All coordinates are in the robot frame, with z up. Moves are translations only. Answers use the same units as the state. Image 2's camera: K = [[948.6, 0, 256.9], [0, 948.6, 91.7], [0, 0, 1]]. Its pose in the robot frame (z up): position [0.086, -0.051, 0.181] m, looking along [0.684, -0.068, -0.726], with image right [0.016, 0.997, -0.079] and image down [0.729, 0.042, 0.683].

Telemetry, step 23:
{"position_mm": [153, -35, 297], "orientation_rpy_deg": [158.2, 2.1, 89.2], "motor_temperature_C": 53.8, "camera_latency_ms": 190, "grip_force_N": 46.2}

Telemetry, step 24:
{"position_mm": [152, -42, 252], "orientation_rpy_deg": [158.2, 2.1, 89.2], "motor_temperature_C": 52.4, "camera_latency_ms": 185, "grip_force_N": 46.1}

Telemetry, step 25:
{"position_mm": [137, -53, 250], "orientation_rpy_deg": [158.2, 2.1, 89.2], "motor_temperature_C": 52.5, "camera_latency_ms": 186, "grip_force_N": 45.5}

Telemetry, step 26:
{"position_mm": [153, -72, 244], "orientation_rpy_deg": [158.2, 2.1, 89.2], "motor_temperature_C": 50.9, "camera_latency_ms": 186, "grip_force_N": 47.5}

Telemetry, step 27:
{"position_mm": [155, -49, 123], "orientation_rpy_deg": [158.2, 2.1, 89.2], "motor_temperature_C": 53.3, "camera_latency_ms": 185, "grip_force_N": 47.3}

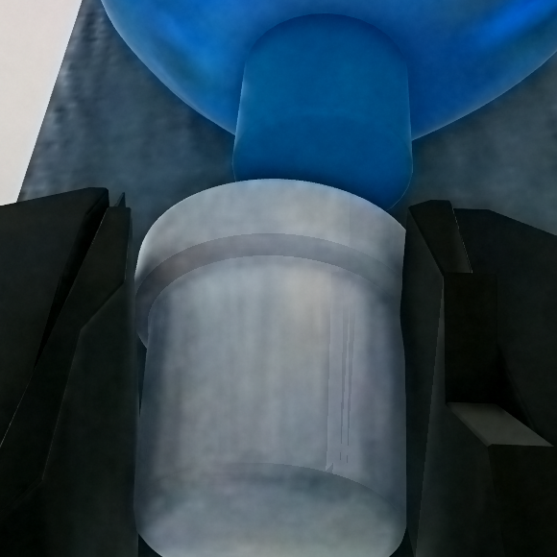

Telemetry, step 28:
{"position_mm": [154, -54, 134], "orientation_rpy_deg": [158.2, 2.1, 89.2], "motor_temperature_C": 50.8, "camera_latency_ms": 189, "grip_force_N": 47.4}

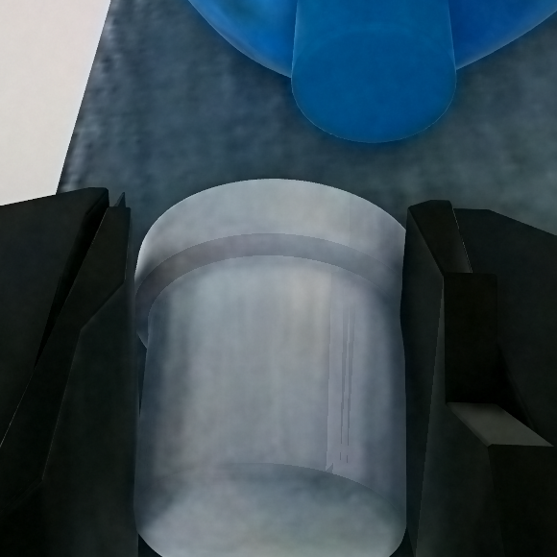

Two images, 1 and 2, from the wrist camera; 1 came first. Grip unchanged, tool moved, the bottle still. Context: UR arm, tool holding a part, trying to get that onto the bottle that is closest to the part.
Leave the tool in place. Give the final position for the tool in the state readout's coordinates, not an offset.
[154, -54, 134]
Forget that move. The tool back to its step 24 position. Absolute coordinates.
[152, -42, 252]
